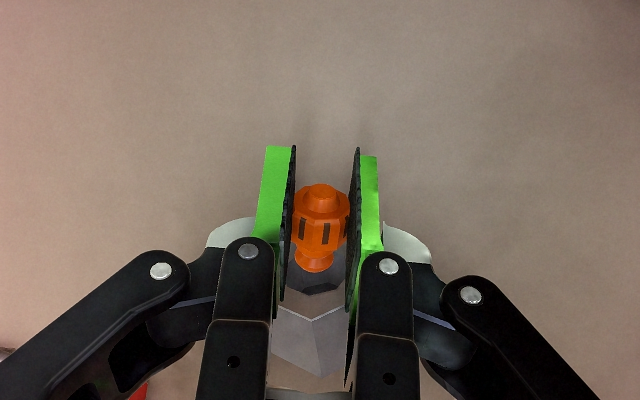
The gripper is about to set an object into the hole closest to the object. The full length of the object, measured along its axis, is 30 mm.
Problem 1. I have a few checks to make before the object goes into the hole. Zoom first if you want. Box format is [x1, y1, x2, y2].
[220, 170, 410, 360]
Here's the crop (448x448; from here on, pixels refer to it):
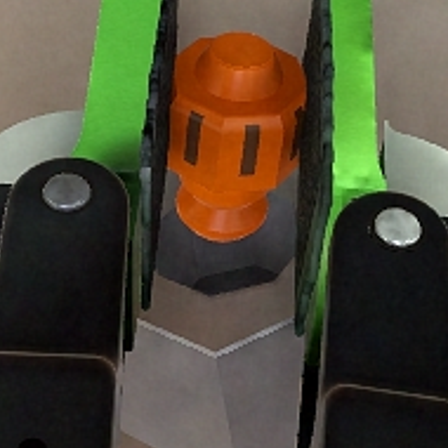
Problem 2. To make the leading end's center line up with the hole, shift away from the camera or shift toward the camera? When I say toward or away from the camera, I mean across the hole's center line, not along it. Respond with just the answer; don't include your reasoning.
Away
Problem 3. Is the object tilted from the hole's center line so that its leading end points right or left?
Left
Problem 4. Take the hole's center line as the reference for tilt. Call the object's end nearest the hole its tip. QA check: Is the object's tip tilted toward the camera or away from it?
The tip is tilted 3° away from the camera.
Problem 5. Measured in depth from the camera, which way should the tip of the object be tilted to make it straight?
Toward the camera
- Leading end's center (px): (220, 218)
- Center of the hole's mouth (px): (226, 236)
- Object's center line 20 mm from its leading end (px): (234, 109)
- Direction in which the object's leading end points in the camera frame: [-0.10, 0.80, 0.59]
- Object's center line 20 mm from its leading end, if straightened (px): (201, 108)
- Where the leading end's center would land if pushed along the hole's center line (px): (225, 251)
